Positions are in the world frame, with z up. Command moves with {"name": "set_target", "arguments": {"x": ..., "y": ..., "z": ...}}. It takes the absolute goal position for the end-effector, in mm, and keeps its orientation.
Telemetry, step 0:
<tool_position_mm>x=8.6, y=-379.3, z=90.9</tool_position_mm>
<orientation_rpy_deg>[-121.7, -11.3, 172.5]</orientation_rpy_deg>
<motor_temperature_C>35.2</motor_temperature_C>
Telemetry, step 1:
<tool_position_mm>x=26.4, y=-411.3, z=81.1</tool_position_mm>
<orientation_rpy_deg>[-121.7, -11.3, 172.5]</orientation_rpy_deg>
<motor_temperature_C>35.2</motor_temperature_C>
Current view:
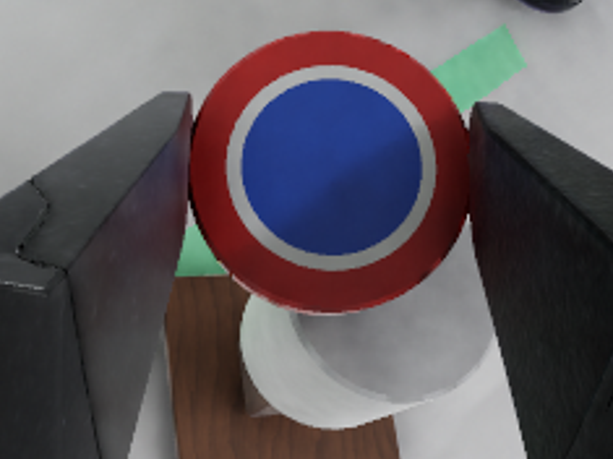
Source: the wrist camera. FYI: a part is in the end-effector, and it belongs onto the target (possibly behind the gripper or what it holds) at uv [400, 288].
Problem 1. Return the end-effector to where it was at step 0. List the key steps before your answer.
Now at x=26.4, y=-411.3, z=81.1
Move by x=-17.8, y=32.0, z=9.8
x: 26.4 - 17.8 = 8.6
y: -411.3 + 32.0 = -379.3
z: 81.1 + 9.8 = 90.9
Answer: {"name": "set_target", "arguments": {"x": 8.6, "y": -379.3, "z": 90.9}}
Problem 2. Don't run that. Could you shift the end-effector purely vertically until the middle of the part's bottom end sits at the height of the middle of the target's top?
{"name": "set_target", "arguments": {"x": 26.4, "y": -411.3, "z": 65.3}}
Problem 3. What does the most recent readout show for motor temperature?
35.2 C
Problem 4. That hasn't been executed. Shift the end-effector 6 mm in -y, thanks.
{"name": "set_target", "arguments": {"x": 26.4, "y": -417.3, "z": 81.1}}
